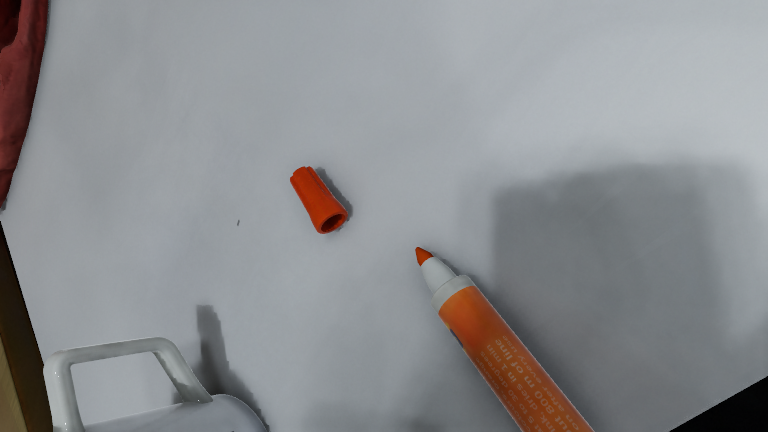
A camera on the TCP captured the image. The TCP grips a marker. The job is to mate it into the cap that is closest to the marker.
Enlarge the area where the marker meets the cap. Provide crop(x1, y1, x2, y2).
crop(250, 80, 500, 330)
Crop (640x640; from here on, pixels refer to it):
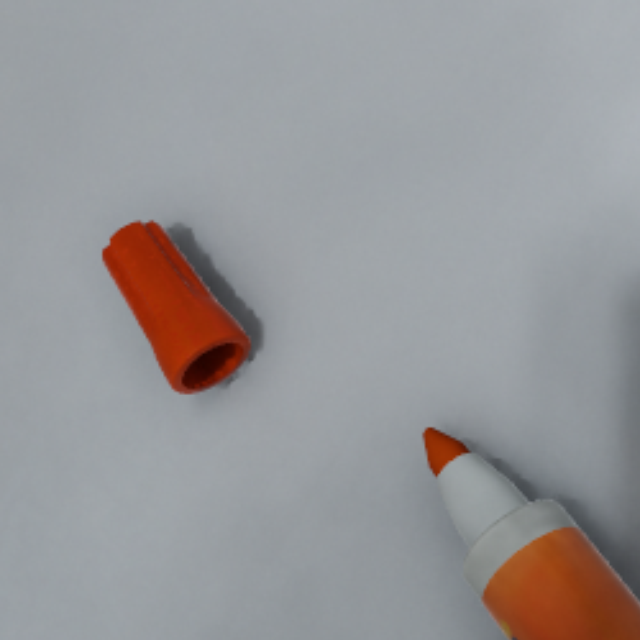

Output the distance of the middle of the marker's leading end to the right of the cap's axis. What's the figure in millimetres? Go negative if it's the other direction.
21.1

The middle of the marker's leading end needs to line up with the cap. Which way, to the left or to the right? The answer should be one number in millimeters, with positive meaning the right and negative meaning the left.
-21.1

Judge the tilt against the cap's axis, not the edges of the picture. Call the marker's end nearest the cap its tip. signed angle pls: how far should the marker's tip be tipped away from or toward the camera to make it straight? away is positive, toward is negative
-12°

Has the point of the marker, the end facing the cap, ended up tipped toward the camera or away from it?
Away from it

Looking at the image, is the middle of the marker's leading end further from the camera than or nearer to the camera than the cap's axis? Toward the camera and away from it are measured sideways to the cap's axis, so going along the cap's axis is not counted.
Nearer

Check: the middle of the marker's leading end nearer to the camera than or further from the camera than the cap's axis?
Nearer
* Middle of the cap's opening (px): (212, 366)
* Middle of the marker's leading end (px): (425, 428)
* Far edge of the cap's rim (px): (222, 377)
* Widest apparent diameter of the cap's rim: 70 px
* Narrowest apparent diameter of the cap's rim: 30 px
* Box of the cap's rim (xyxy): [182, 342, 242, 388]
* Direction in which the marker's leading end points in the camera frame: [-0.49, -0.65, 0.58]

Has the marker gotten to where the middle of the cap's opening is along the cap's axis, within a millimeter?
No
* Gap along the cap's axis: 31.1 mm
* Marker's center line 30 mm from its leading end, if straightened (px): (550, 599)
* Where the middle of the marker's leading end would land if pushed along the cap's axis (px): (312, 274)
